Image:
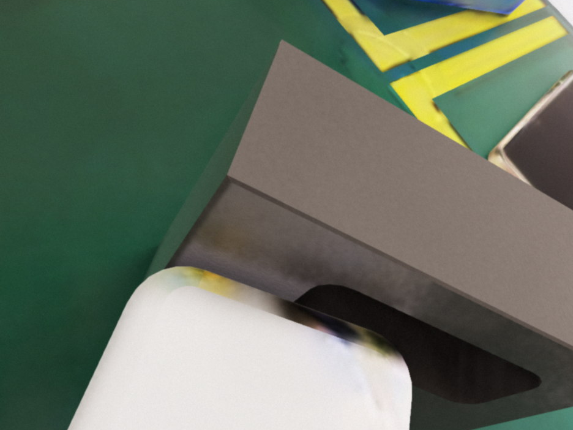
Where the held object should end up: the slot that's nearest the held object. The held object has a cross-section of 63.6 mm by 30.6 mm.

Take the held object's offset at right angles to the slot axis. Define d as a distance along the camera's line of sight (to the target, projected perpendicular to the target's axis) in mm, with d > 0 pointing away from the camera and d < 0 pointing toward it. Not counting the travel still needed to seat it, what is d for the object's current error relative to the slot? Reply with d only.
-10.4
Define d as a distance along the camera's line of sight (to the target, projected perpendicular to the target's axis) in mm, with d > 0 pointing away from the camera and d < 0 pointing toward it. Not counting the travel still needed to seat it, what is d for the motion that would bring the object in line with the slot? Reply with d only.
10.4
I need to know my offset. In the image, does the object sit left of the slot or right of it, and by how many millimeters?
Left of it, 32.6 mm
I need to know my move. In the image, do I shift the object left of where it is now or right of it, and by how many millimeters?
Right of it, 32.6 mm
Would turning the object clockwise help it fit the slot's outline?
Yes.
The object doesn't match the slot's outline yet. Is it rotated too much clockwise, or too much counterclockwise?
It's rotated too much counterclockwise.
